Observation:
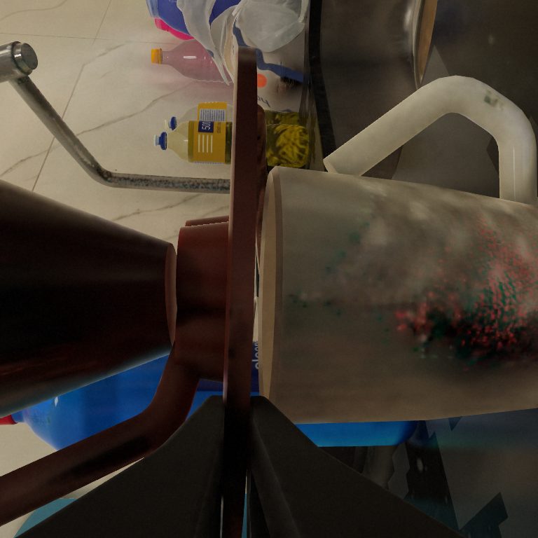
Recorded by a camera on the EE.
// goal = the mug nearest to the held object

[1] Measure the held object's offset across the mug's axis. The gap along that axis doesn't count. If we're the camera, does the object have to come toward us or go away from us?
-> away from us
